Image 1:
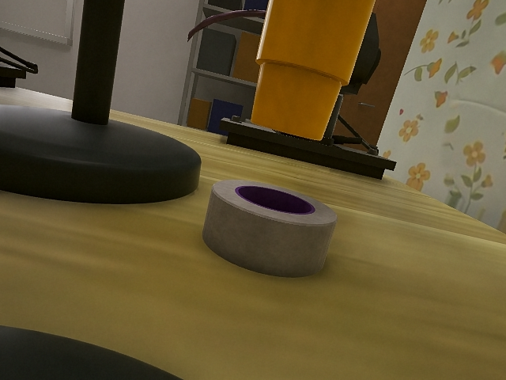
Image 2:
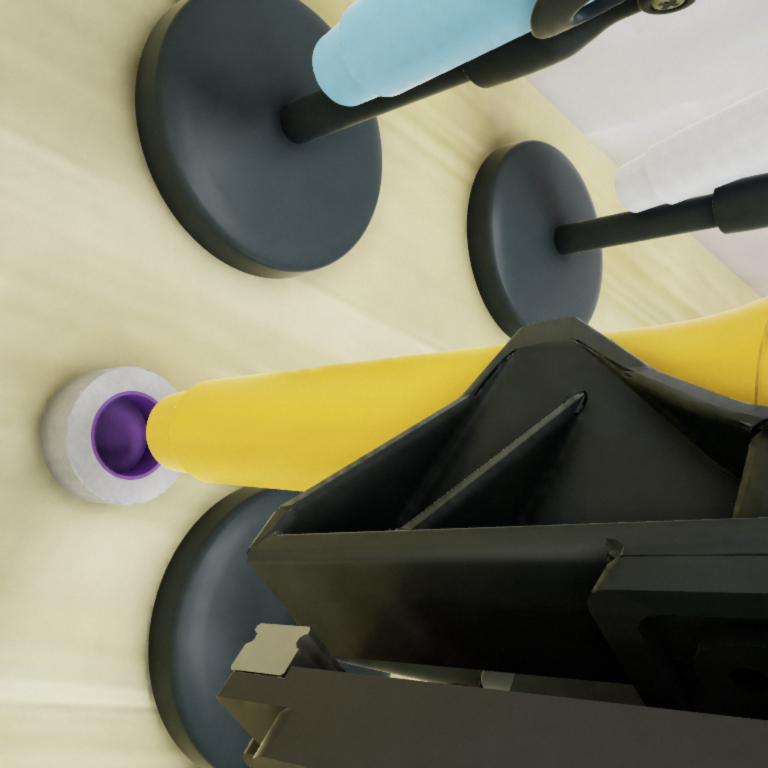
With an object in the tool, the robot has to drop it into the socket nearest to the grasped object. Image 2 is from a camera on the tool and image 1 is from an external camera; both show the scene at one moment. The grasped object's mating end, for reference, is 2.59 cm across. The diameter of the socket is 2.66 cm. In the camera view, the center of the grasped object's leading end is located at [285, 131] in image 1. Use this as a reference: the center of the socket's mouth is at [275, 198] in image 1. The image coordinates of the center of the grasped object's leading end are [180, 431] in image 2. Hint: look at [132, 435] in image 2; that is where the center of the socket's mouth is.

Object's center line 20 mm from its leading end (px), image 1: [302, 69]
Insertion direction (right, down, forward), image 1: [-0.23, 0.94, 0.23]
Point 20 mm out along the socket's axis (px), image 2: [166, 434]
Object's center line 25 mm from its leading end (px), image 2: [227, 431]
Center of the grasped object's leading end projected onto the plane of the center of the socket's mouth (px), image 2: [139, 433]
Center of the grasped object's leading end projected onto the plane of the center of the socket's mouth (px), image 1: [268, 198]

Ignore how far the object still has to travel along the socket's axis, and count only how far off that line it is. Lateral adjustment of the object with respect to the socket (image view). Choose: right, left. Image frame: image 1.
Right

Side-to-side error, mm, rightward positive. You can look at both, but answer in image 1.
-2.2 mm

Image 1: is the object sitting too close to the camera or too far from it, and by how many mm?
too close to the camera, 1.6 mm

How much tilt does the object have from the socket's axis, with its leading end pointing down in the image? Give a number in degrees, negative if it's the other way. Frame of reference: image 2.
0

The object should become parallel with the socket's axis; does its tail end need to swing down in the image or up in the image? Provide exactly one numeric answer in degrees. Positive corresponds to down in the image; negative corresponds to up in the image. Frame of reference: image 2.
0
